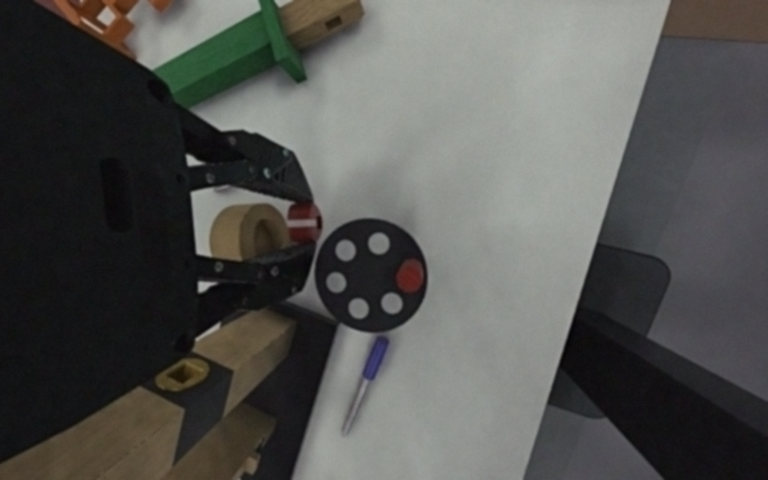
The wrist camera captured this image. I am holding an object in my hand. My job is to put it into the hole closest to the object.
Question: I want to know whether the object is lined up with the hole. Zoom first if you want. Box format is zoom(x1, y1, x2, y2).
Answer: zoom(220, 130, 370, 280)
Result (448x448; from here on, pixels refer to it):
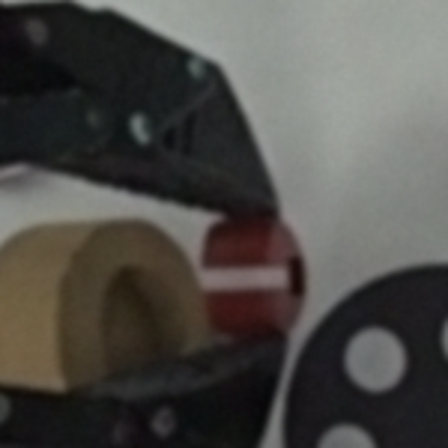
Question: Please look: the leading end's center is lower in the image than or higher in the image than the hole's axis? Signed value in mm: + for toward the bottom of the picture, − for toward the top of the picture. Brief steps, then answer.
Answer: Leading end at (225, 279), hole at (145, 330)
Gap along the axis ≈ 27.1 mm
Pushed straight in, it lands at (138, 282)
Its miss has a component of 48.1 px toward the top of the picture
Scale that way ≈ 3.47 px/mm
Offset = 48.1 / 3.47 = 13.9 mm
=> -13.9
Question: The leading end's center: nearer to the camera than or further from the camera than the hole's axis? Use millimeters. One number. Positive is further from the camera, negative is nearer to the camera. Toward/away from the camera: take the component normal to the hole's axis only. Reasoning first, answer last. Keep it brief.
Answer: Leading end at (225, 279), hole at (145, 330)
Gap along the axis ≈ 27.1 mm
Pushed straight in, it lands at (138, 282)
Its miss has a component of 3.9 px nearer to the camera
Scale that way ≈ 2.33 px/mm
Offset = 3.9 / 2.33 = 1.7 mm
=> -1.7
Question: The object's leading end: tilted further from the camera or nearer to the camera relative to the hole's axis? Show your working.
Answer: Leading end at (225, 279)
10 mm back along its center line: (259, 277)
If it were straight, that would be at (258, 277)
The difference has a component of 2.2 px further from the camera
At about 1.81 px/mm, that's 2.2 / 1.81 = 1.2 mm
Its rear end leans asin(1.2 / 10) = 7° that way, so its leading end points nearer to the camera
=> nearer
